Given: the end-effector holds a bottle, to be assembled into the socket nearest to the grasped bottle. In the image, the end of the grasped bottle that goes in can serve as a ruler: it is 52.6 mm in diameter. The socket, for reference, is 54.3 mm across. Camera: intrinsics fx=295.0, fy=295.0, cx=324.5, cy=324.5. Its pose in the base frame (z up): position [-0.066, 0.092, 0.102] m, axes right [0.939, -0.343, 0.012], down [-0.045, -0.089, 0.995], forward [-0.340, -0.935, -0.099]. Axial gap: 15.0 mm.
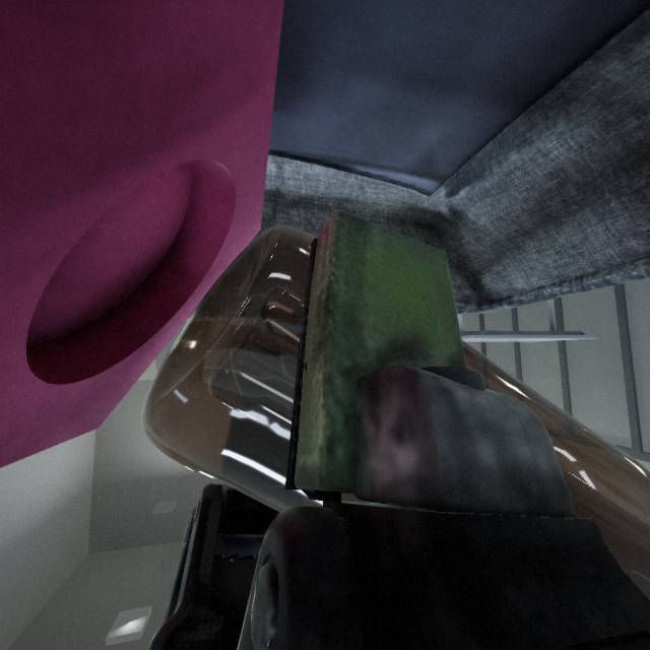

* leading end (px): [215, 318]
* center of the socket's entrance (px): [159, 277]
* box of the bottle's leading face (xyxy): [132, 220, 274, 421]
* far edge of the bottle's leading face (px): [226, 325]
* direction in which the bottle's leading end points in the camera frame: [-0.83, -0.54, -0.16]
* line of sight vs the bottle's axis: 81°
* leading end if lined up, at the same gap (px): [218, 317]
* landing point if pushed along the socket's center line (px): [153, 276]

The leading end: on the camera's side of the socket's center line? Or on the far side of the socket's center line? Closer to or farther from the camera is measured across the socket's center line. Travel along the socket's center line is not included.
camera's side

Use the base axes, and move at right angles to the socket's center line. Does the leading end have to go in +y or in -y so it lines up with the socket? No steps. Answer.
-y

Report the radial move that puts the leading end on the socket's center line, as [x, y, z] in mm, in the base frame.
[-1.3, -2.5, -0.5]

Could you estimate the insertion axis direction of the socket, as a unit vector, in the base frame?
[-0.69, 0.45, -0.57]

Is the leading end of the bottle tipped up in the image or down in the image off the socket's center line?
down

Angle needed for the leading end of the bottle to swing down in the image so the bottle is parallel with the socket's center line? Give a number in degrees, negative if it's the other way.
-3

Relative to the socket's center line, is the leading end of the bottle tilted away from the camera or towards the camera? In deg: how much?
towards, 1°
